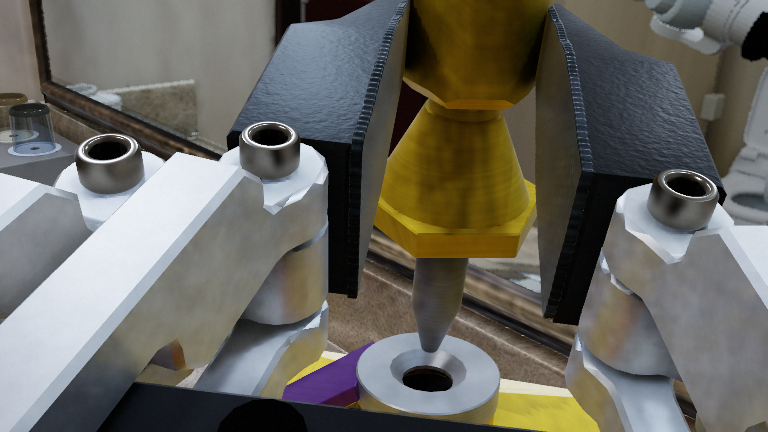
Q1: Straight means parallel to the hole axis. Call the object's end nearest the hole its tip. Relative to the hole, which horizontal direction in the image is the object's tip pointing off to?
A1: Left
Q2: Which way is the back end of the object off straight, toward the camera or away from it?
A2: Toward the camera, by 10°.
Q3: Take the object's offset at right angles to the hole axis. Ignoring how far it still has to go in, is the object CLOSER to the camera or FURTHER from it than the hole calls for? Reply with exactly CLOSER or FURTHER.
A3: FURTHER
